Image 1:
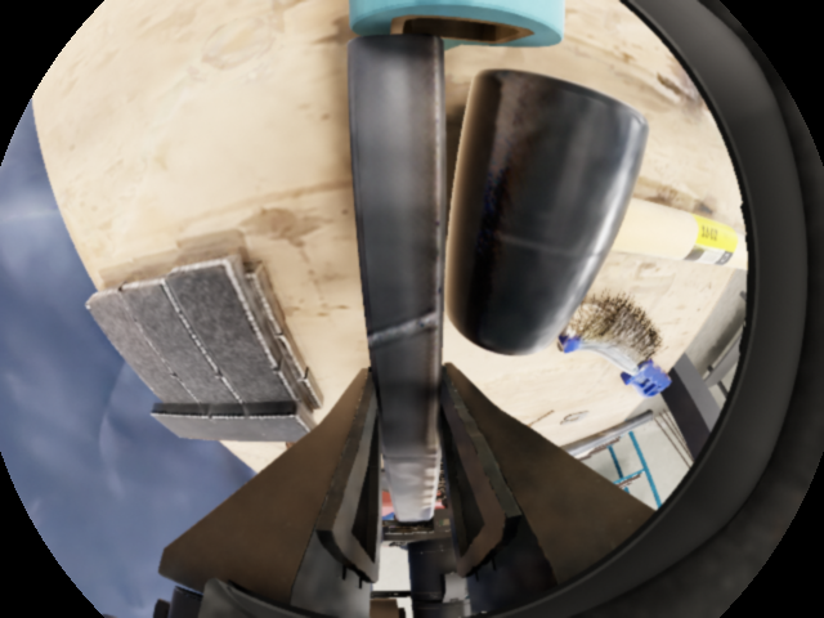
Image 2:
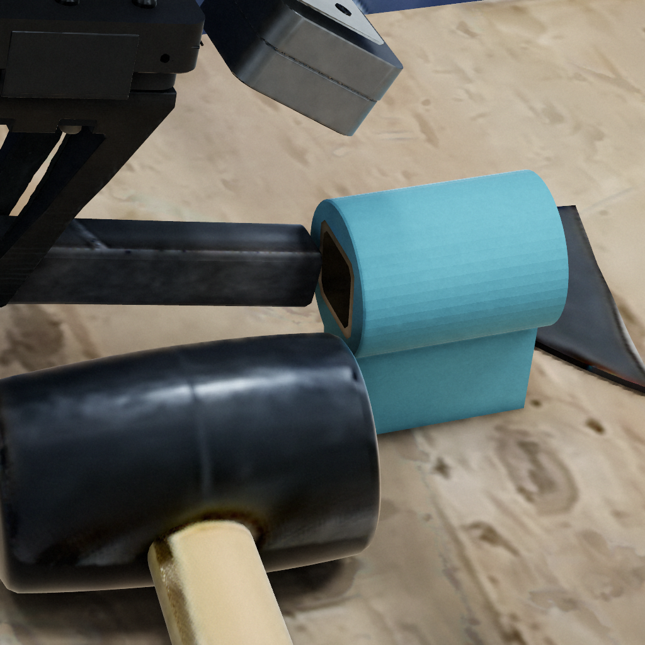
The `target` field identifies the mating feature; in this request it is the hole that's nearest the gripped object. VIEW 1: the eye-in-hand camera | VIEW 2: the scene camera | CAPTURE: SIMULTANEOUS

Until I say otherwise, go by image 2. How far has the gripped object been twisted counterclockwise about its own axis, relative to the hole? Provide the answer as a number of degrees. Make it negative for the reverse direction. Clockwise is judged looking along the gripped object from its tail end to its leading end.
1
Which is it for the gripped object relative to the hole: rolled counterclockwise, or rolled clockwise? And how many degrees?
1° counterclockwise
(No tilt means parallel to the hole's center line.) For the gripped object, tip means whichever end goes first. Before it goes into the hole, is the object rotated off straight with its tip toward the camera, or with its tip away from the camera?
It's rotated with its tip away from the camera.
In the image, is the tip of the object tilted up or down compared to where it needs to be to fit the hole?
down
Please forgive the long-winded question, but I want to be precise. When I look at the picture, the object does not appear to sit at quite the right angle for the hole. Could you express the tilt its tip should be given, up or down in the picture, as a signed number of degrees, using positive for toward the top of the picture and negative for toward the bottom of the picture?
+9°
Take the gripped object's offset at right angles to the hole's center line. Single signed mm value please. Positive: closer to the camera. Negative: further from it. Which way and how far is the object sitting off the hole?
-12.3
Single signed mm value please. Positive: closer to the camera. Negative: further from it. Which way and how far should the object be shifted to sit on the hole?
12.3
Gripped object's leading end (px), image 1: (395, 45)
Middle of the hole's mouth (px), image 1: (456, 30)
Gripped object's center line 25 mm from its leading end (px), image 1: (398, 147)
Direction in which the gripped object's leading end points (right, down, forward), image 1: [-0.02, -0.86, -0.50]
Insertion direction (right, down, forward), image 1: [0.00, -0.75, -0.66]
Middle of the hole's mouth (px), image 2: (335, 279)
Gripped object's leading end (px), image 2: (307, 265)
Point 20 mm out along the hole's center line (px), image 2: (266, 290)
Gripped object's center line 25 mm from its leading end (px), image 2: (224, 264)
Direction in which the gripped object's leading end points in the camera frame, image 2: [0.91, 0.00, 0.40]
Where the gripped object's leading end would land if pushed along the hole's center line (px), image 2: (320, 263)
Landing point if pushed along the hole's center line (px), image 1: (395, 30)
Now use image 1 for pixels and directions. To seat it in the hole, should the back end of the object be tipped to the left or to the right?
left
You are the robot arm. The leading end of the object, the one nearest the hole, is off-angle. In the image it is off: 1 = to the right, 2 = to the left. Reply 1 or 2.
2
